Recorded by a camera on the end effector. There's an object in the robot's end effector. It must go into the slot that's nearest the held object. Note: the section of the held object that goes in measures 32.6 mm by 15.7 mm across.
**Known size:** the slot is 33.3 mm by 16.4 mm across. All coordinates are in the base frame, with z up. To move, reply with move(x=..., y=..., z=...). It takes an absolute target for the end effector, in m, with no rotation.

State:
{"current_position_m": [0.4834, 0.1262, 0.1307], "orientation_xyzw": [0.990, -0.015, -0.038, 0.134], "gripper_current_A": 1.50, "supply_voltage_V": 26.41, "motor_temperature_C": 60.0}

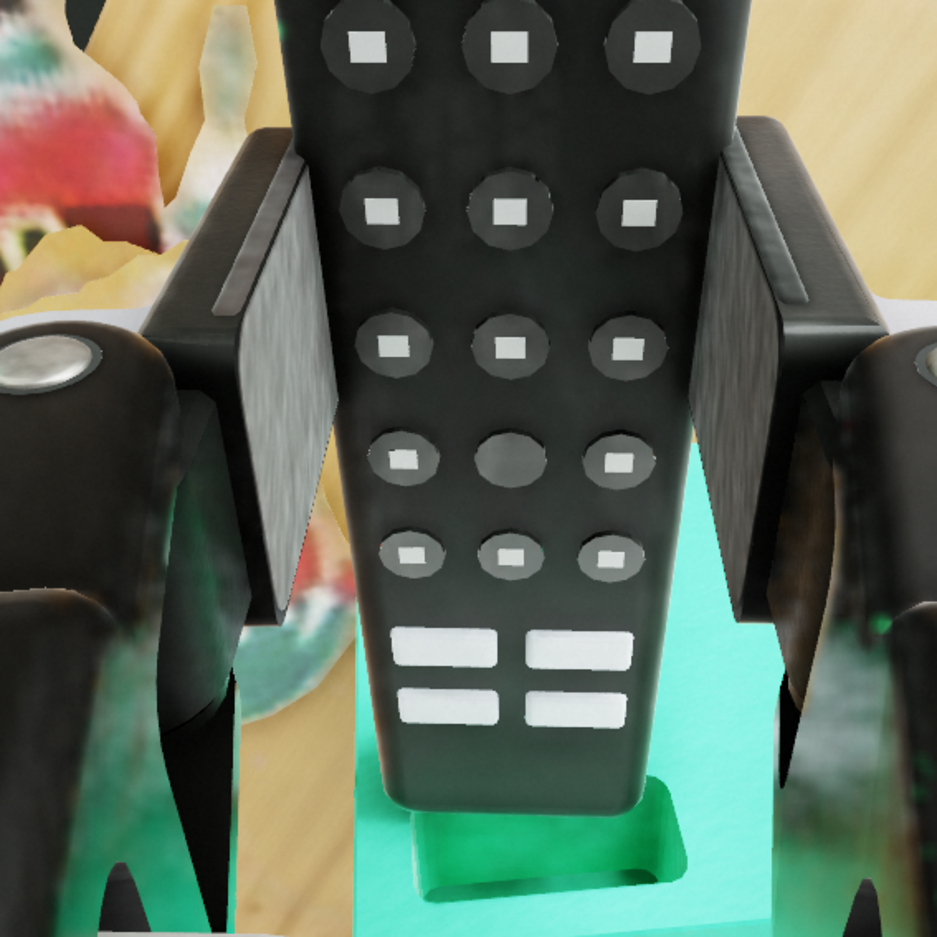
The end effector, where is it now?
[0.4834, 0.1262, 0.1307]
